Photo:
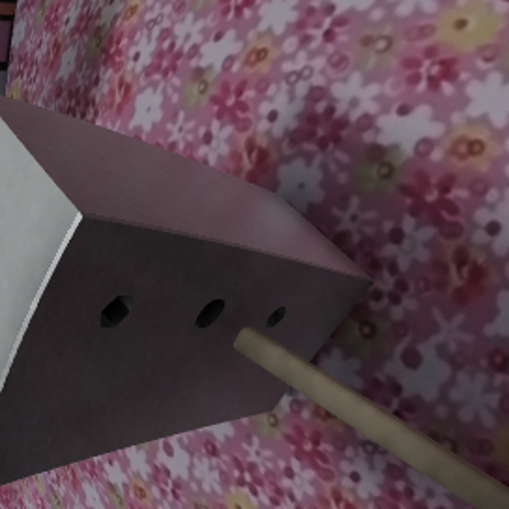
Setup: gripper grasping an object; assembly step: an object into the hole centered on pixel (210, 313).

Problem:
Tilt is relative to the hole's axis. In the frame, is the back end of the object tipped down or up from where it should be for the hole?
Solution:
up
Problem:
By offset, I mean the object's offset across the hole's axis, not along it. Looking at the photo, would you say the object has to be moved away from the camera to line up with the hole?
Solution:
No
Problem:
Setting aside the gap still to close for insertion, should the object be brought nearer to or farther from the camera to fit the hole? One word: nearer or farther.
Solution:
nearer
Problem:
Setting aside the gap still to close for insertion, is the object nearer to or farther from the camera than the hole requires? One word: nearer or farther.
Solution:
farther
